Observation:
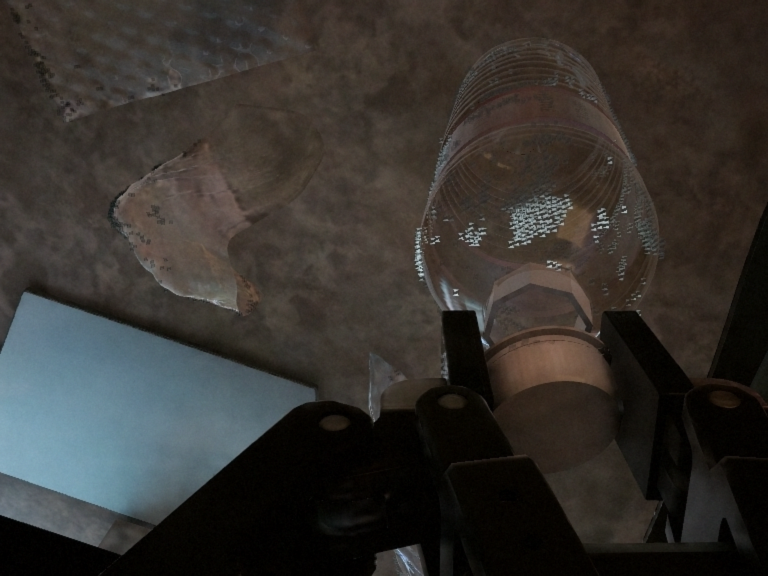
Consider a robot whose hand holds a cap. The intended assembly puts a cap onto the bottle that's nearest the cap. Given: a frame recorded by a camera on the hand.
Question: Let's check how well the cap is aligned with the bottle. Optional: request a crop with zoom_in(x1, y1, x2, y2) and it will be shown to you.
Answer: zoom_in(430, 250, 670, 490)
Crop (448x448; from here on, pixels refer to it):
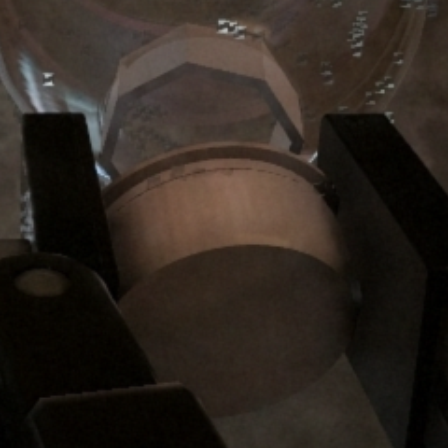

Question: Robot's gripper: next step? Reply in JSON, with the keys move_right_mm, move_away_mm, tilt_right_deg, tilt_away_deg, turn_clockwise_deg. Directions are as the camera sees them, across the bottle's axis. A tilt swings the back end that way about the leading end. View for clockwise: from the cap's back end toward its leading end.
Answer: {"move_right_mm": -0.3, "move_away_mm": 0.8, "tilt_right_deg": -11, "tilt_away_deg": -12, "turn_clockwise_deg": 0}
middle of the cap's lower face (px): (205, 241)
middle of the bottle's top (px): (199, 152)
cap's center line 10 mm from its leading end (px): (225, 309)
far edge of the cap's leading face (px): (202, 334)
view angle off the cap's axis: 47°
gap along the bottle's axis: 21.3 mm
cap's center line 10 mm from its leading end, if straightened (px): (206, 295)
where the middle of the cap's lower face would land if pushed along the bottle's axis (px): (202, 146)
